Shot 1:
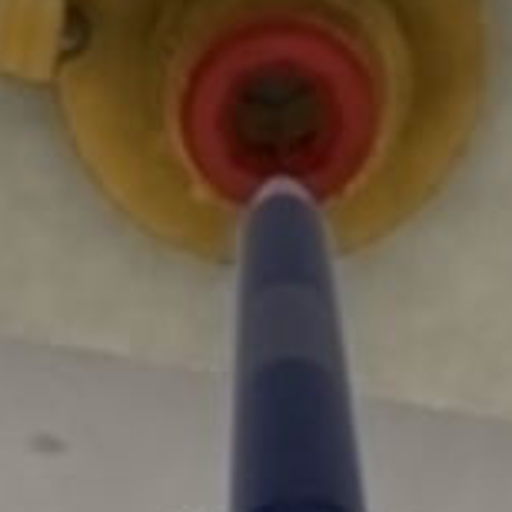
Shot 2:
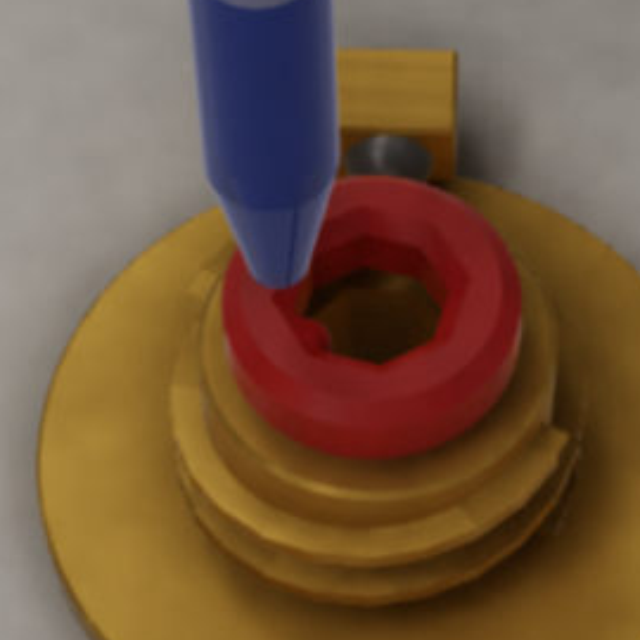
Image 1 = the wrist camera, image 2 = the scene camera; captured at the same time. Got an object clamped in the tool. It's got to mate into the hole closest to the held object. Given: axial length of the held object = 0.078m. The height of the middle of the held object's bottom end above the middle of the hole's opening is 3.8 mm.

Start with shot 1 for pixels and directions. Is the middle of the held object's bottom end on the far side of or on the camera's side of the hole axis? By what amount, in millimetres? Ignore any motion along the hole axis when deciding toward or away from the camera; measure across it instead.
5.4 mm to the far side
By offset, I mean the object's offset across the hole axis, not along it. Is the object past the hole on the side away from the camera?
Yes
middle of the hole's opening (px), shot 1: (279, 122)
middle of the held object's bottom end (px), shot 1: (281, 194)
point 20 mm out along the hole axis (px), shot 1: (291, 197)
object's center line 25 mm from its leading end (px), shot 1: (287, 308)
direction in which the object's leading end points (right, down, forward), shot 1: [0.01, -0.41, 0.91]
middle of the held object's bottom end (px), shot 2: (278, 266)
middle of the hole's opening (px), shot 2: (371, 288)
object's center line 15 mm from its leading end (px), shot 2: (268, 111)
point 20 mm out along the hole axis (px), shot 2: (366, 90)
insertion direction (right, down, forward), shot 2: [0.00, 0.54, 0.84]
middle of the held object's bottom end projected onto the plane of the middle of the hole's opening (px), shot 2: (280, 301)
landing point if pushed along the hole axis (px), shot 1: (279, 180)
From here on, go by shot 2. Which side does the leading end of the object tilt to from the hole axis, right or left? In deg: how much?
0°
